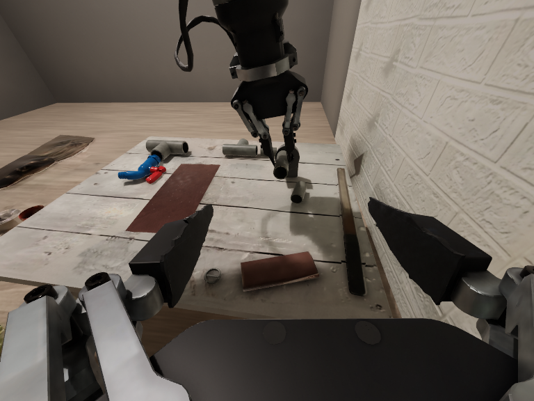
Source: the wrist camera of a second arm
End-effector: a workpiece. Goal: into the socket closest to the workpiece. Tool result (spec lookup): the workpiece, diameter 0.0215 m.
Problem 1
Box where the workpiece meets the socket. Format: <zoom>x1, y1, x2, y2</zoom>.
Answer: <zoom>240, 90, 340, 190</zoom>
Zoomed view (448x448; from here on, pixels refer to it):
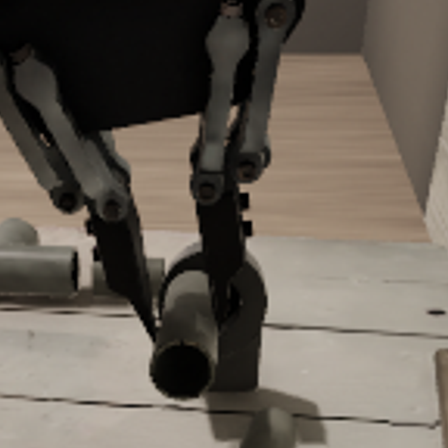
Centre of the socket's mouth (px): (211, 305)
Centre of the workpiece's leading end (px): (193, 297)
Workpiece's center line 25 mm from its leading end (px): (190, 318)
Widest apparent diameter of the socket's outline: 59 px
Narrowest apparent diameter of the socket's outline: 57 px
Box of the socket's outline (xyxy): [183, 275, 240, 333]
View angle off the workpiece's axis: 18°
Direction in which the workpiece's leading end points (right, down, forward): [0.12, -0.50, 0.86]

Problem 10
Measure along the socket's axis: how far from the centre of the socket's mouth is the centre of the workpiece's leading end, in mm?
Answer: Unclear from nearly end-on: about 0 to 32 mm. A look from the side would settle it.
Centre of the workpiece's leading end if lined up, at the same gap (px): (211, 307)
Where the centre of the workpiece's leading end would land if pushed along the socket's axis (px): (194, 294)

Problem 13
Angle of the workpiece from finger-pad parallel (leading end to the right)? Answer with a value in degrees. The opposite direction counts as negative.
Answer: 0

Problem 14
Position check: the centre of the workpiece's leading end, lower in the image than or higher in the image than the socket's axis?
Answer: Higher

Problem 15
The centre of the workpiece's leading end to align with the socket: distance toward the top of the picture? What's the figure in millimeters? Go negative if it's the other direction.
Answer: -4

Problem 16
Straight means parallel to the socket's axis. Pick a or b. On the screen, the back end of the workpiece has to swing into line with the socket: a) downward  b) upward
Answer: b

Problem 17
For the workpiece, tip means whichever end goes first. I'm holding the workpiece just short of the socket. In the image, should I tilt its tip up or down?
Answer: Down

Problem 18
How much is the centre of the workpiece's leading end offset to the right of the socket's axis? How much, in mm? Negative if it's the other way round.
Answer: -7

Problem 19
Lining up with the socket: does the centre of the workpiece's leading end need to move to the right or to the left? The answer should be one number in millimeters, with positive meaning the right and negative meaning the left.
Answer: 7
